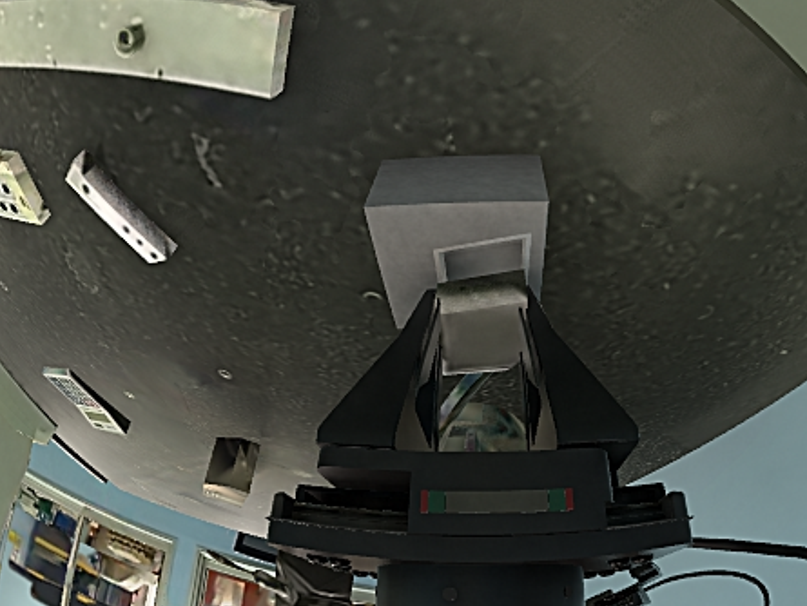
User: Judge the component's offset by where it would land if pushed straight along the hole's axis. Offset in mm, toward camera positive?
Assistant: 2.2 mm
